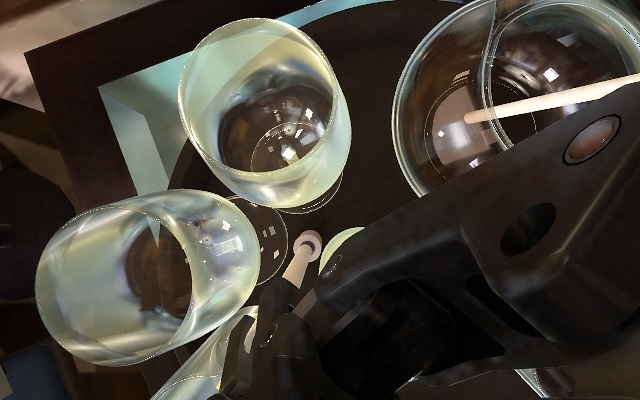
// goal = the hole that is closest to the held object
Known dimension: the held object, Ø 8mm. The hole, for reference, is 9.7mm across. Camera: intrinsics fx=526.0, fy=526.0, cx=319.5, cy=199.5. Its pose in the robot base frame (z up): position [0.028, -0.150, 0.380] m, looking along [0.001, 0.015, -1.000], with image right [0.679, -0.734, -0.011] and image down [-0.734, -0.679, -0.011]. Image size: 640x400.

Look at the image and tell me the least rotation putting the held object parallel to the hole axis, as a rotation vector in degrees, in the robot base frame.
[0, 1, 0]
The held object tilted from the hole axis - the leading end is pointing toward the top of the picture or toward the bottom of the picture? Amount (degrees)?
Up, 1°
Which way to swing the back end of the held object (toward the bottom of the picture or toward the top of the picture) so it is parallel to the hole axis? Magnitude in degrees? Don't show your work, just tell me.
Up, 1°
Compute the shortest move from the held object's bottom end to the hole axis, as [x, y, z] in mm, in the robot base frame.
[1.6, 0.0, 0.0]
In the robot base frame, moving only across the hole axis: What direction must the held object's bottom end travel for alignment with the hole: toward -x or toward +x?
+x
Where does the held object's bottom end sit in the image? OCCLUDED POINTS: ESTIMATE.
[305, 250]
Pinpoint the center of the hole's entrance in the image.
[307, 248]
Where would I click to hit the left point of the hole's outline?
[299, 248]
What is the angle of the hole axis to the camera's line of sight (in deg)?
5°
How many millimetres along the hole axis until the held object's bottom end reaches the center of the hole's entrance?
Unclear when looking along the axis: about 0 to 27 mm. A side view would help.
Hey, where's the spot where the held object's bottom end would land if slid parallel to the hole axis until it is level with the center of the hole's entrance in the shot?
[305, 250]
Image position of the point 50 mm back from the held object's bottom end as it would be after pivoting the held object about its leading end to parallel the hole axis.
[301, 259]
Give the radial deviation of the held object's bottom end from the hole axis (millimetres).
2 mm
